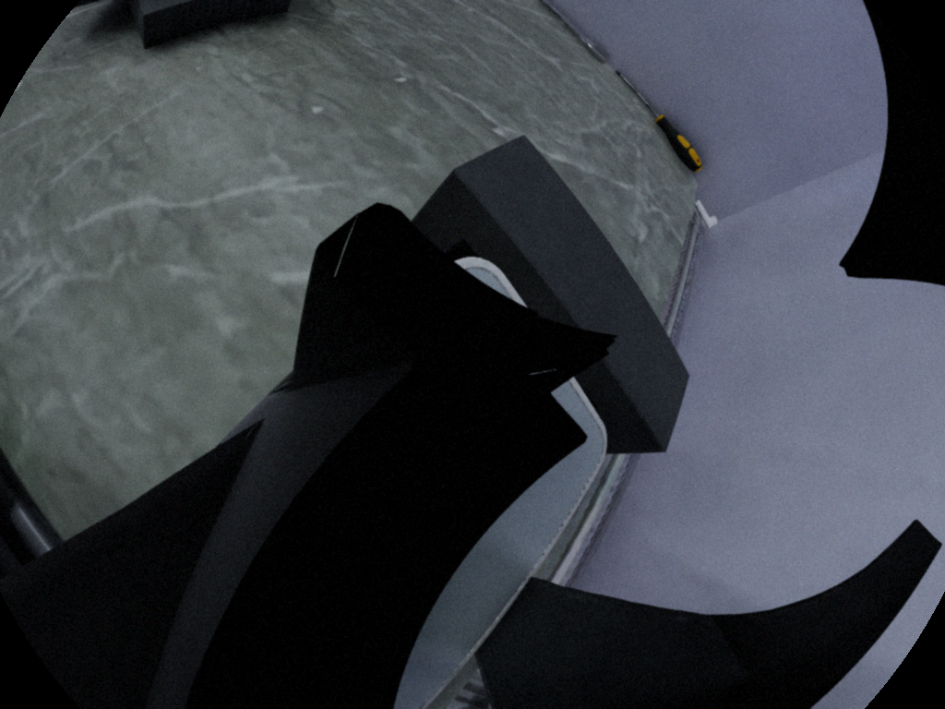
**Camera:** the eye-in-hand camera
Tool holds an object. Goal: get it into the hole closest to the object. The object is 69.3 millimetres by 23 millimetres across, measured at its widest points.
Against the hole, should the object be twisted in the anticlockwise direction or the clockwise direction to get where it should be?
anticlockwise
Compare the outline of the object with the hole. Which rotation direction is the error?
Clockwise
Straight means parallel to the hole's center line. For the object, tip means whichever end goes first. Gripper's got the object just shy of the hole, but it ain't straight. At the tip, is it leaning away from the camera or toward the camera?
Toward
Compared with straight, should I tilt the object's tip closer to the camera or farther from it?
Farther from the camera.
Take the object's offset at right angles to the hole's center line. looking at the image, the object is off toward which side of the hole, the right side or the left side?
the right side
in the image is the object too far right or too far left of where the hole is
too far right
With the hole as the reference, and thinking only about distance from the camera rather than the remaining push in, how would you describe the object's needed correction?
Further from the camera
